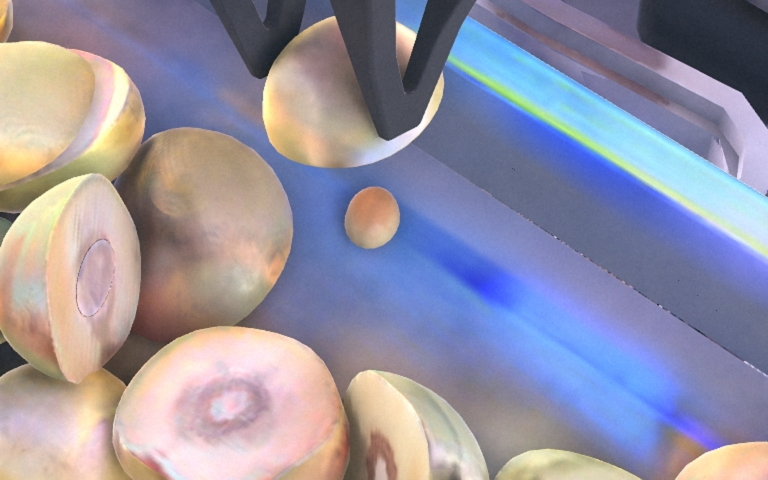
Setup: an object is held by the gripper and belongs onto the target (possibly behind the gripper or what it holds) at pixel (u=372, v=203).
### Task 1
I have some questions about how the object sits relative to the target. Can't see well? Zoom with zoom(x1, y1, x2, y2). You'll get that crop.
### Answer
zoom(190, 0, 460, 270)
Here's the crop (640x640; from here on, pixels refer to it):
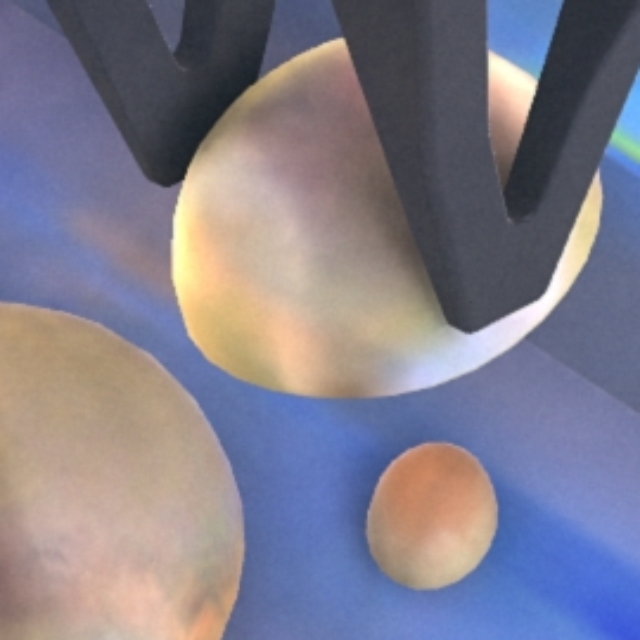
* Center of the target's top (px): [431, 481]
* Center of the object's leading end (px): [389, 243]
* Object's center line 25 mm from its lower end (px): [338, 101]
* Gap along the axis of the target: 52 mm
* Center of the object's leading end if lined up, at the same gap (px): [427, 231]
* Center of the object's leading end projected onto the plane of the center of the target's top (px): [396, 493]
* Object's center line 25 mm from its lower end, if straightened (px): [386, 111]
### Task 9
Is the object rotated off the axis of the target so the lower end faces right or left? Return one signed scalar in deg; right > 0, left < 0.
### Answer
+14
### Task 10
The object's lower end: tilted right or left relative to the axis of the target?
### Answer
Right
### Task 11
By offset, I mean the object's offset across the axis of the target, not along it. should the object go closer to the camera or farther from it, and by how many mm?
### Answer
farther from the camera, 2 mm
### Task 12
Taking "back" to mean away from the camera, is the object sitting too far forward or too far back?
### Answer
too far forward
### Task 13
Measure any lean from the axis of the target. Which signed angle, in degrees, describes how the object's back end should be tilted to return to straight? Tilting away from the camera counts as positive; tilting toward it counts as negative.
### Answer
-6°
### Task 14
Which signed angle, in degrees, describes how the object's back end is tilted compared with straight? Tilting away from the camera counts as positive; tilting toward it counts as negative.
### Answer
+6°
